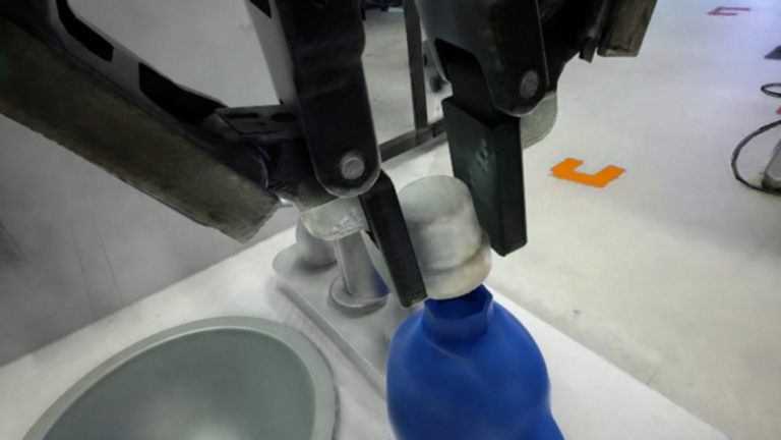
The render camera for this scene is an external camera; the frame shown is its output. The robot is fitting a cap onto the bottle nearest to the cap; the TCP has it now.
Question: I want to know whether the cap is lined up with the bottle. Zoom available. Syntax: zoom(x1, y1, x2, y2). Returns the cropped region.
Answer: zoom(340, 120, 580, 360)
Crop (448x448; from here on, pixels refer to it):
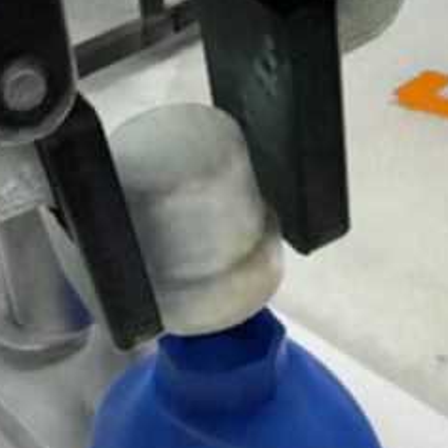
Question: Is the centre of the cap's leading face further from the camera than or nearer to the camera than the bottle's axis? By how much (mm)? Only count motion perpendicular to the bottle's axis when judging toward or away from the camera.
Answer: nearer, 2.1 mm
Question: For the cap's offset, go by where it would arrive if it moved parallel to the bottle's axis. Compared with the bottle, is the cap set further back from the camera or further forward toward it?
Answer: Further forward
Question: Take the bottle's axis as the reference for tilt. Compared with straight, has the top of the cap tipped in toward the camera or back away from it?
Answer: It has tipped 6 degrees in toward the camera.
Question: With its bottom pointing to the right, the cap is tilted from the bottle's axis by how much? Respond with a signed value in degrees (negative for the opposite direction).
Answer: 6
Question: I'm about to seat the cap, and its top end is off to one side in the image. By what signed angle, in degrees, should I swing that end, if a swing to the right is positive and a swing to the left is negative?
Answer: 6°
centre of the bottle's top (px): (220, 333)
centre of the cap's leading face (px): (199, 271)
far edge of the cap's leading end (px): (194, 215)
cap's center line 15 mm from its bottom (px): (181, 193)
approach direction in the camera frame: [0.13, 0.83, 0.54]
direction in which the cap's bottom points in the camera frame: [0.23, 0.76, 0.61]
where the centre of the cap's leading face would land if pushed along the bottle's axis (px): (205, 343)
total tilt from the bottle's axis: 8°
